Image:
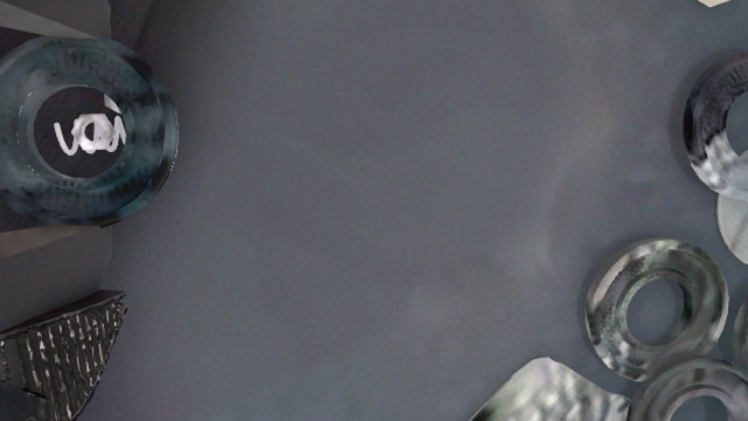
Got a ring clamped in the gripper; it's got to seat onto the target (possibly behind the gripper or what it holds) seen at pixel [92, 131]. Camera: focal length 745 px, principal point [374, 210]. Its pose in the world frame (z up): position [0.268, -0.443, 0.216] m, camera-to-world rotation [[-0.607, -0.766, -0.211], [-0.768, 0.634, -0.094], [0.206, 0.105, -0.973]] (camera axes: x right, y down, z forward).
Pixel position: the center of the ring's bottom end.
[82, 132]
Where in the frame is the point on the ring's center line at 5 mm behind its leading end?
[76, 132]
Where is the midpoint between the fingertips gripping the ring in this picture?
[102, 132]
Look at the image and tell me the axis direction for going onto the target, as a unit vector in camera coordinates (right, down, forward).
[-0.21, -0.10, 0.97]
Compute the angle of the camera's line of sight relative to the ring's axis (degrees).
13 degrees
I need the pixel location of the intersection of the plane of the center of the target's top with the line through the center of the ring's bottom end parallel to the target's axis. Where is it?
[84, 132]
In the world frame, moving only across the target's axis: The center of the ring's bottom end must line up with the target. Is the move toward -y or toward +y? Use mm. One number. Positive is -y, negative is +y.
+1.6
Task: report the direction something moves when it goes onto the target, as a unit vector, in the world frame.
[0.00, 0.00, -1.00]
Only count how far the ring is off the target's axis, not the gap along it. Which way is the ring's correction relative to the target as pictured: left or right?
Right
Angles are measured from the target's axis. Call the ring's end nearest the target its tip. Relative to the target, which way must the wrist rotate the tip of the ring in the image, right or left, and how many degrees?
Left, 4 degrees
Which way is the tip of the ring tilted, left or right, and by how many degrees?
Right, 4 degrees
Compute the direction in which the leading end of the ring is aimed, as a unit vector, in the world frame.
[-0.06, -0.03, -1.00]
